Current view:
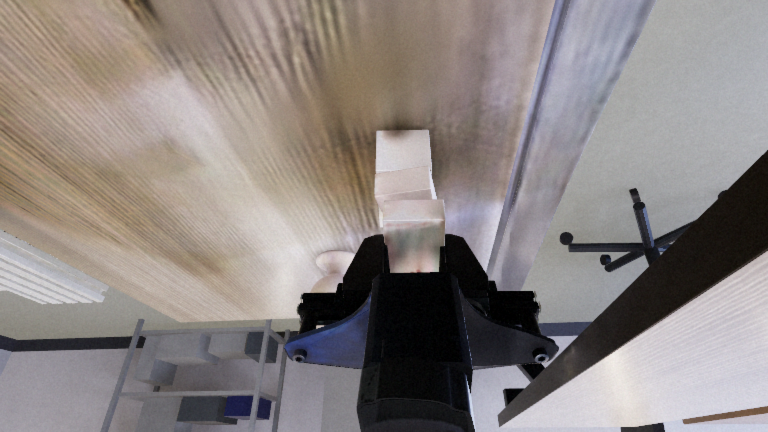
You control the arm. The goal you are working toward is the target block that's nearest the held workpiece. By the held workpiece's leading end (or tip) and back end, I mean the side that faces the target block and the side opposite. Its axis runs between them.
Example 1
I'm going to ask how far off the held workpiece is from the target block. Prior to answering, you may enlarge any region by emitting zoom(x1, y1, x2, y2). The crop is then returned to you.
zoom(300, 120, 480, 300)
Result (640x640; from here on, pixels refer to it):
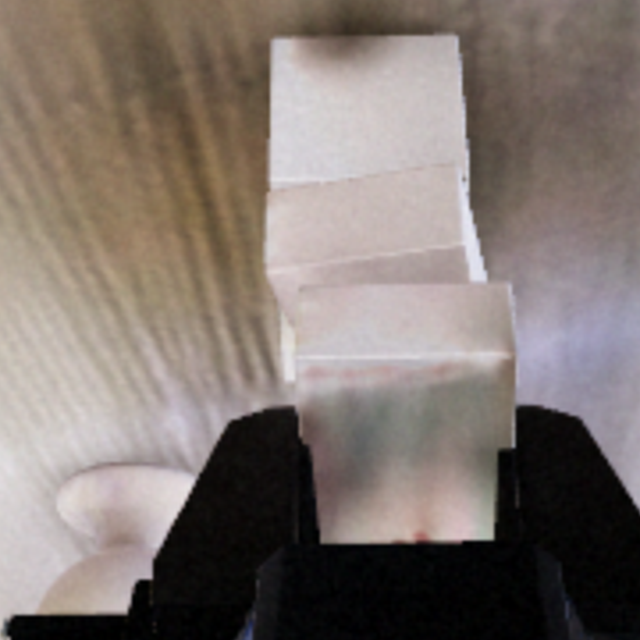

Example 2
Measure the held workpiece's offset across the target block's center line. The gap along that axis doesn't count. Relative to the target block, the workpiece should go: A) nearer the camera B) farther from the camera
B

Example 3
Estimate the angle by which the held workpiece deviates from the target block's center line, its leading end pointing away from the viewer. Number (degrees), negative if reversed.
15

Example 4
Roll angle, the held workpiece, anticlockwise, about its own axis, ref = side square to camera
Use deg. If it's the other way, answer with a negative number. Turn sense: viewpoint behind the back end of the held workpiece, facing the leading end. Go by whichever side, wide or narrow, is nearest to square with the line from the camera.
0

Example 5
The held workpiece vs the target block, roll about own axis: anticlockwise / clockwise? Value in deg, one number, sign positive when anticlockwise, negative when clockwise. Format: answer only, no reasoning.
-10

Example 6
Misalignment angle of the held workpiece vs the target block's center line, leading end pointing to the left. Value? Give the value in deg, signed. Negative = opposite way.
-1

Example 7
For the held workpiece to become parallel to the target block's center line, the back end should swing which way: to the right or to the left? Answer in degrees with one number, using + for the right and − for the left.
1

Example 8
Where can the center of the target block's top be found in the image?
(400, 364)

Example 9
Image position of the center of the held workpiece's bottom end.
(408, 432)

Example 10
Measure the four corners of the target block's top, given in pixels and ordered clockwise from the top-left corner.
(260, 273), (466, 243), (516, 439), (349, 458)

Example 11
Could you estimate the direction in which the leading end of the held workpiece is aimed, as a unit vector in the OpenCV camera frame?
[0.05, -0.68, 0.73]

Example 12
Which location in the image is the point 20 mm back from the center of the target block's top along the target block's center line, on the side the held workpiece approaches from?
(405, 478)

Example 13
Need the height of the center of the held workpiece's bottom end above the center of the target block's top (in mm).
14.5

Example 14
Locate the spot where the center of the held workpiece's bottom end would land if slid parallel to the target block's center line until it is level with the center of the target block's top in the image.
(404, 350)

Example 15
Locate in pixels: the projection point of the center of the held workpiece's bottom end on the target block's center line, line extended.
(404, 446)
